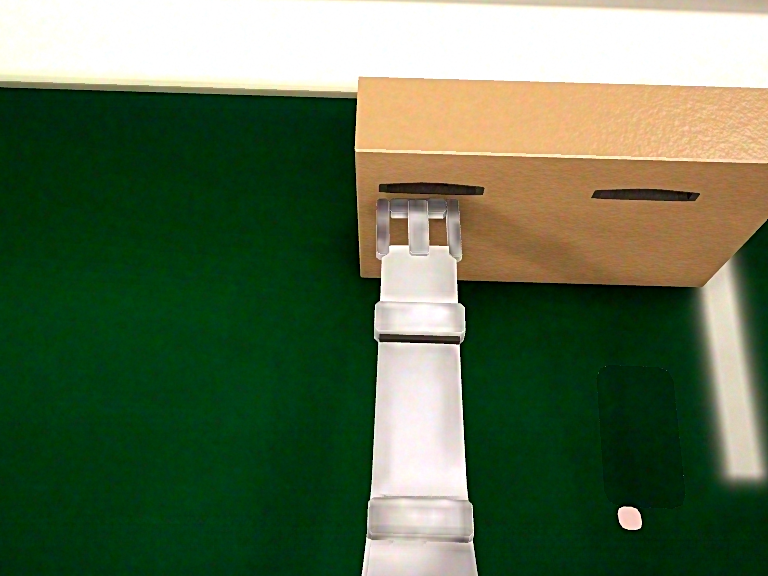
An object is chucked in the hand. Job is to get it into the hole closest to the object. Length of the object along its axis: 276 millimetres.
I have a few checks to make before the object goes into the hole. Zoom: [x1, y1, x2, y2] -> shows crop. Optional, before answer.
[240, 150, 610, 520]
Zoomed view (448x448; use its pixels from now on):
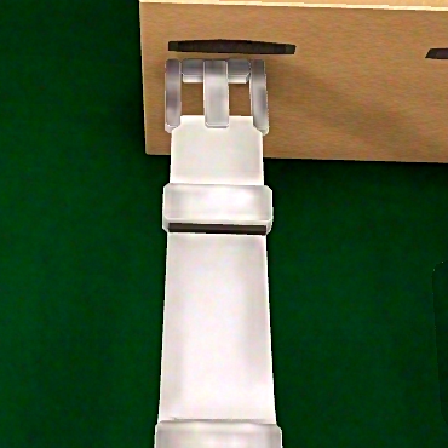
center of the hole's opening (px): (231, 46)
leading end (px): (215, 59)
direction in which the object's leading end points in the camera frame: [0.04, -0.84, 0.55]
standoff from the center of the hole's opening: 1.8 mm
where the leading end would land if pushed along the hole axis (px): (215, 51)
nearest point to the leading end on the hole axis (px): (231, 54)

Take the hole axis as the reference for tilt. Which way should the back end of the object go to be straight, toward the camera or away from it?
Away from the camera, by 10°.

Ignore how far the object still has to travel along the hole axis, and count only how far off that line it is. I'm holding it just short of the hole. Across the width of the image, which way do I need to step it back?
To the right.

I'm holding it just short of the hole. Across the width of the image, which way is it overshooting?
To the left.

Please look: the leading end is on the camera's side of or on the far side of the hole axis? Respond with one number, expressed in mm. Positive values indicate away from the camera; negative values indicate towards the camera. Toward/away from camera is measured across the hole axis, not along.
2.0

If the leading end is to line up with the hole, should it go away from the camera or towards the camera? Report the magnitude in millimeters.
2.0 mm towards

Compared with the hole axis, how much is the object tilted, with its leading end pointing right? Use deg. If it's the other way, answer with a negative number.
0
